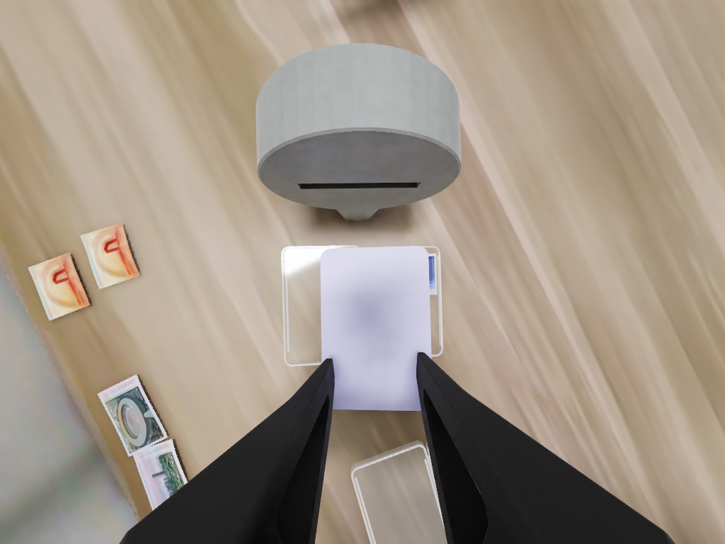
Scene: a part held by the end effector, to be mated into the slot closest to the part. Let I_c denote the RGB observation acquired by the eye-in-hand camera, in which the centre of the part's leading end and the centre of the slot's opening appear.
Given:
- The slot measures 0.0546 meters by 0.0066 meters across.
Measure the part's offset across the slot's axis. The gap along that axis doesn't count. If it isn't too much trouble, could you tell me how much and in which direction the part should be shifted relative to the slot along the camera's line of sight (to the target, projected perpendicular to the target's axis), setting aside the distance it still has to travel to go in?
6.8 mm toward the camera
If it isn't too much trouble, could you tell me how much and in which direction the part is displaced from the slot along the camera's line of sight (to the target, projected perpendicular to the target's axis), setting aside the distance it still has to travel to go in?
6.8 mm away from the camera
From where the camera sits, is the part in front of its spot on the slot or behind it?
behind
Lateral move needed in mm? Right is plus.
-5.6 mm
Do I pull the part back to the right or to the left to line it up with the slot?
left
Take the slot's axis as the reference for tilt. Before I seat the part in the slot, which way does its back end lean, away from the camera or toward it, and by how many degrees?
Toward the camera, by 2 degrees.
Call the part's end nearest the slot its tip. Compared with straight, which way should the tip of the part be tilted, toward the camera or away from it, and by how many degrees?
Toward the camera, 2°
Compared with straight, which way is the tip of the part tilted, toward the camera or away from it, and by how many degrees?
Away from the camera, 2°
